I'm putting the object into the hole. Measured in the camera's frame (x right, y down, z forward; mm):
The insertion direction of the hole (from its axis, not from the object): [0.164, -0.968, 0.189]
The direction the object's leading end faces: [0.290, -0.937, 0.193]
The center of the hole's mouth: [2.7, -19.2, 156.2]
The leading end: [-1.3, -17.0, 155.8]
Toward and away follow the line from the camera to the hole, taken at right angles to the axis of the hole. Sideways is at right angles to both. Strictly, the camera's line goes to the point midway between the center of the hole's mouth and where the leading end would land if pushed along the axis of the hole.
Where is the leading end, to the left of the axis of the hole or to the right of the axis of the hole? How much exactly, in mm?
3.5 mm left
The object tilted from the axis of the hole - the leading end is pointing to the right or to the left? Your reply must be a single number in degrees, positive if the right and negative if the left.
+7
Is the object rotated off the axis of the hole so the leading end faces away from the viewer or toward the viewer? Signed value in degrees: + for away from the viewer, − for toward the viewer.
0
